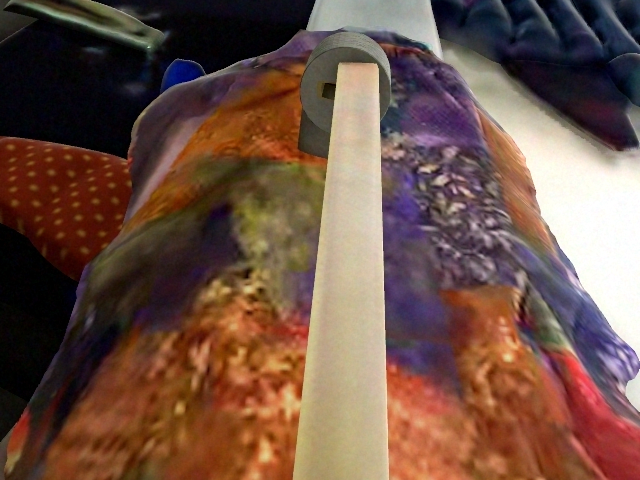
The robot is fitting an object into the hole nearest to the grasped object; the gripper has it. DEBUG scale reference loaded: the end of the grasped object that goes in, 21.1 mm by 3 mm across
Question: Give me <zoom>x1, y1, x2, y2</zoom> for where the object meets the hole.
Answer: <zoom>290, 10, 440, 160</zoom>
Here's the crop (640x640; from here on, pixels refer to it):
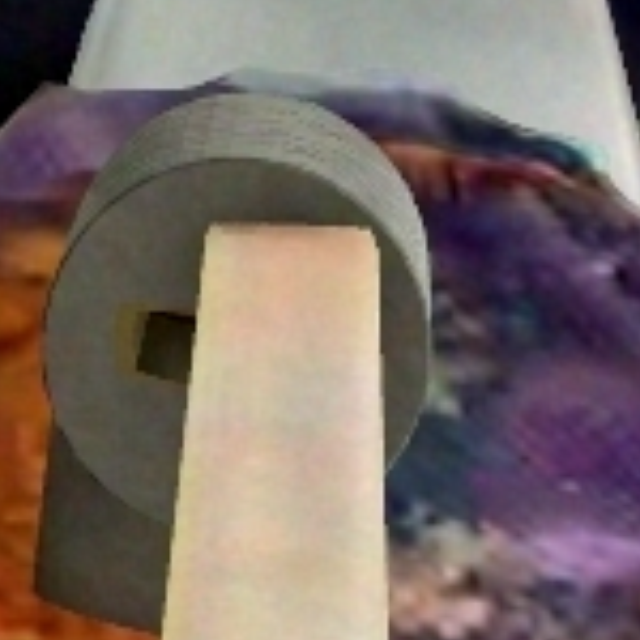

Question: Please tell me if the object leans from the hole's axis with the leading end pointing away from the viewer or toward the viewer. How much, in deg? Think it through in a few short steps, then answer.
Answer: If it were straight, the object would be seen about 16° from end-on
It's seen about 22° from end-on
Its back end leans 22 - 16 = 6° away from the viewer, so its leading end points toward the viewer
Answer: toward, 6°

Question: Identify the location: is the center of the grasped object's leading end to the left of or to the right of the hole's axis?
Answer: right

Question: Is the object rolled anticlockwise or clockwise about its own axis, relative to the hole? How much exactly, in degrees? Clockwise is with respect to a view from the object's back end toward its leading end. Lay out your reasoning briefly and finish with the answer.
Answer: Across its leading end, its midline runs from [210, 229] to [375, 237]
Matched to the hole, that would run from [211, 219] to [373, 246]
So it's rolled about 7° anticlockwise
Answer: anticlockwise, 7°

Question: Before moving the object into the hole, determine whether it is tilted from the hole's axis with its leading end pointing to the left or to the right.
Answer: left

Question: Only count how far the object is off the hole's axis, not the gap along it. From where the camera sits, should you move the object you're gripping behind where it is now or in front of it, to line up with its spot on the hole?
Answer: Behind

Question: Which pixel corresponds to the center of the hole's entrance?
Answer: [234, 358]

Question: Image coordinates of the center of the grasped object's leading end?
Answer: [292, 233]

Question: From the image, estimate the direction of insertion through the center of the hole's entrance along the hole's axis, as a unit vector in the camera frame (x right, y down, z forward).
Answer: [0.09, -0.55, 0.83]

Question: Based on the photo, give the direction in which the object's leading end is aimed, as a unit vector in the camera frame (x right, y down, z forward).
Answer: [0.07, -0.64, 0.77]

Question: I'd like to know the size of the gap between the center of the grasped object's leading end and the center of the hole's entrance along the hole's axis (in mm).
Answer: 1.1 mm

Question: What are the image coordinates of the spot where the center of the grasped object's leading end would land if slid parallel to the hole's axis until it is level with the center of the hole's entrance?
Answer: [293, 230]

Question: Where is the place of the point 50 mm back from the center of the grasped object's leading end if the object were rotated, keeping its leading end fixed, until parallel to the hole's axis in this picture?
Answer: [278, 370]

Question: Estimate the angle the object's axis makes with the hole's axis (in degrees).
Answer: 6°
